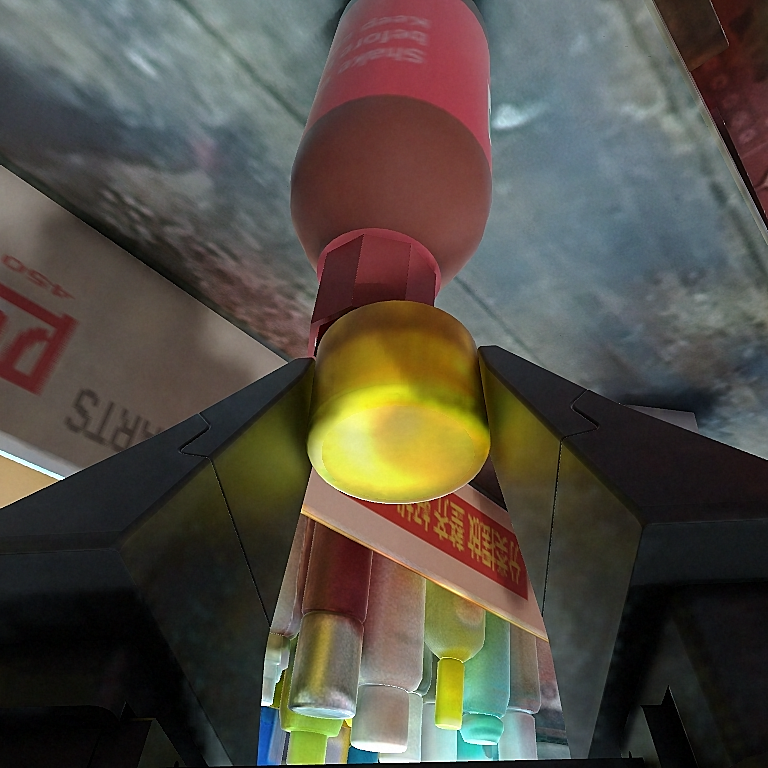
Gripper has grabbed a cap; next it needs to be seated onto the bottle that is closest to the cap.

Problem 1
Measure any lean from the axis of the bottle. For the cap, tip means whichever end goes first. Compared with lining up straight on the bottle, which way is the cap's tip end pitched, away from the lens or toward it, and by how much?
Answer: Away from the lens, 8°

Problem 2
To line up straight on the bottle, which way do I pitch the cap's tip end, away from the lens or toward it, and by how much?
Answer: Toward the lens, 8°

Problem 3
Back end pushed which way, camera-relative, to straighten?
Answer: Away from the camera.

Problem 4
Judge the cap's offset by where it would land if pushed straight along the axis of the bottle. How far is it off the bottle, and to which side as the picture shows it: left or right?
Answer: 7 mm to the right

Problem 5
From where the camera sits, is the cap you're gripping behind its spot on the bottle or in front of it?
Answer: In front

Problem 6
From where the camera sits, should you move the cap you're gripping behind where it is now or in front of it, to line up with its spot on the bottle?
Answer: Behind

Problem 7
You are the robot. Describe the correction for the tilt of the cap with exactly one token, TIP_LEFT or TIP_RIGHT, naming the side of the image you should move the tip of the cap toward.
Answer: TIP_RIGHT

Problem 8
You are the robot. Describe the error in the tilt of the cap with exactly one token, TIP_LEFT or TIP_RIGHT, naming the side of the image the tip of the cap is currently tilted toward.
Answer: TIP_LEFT
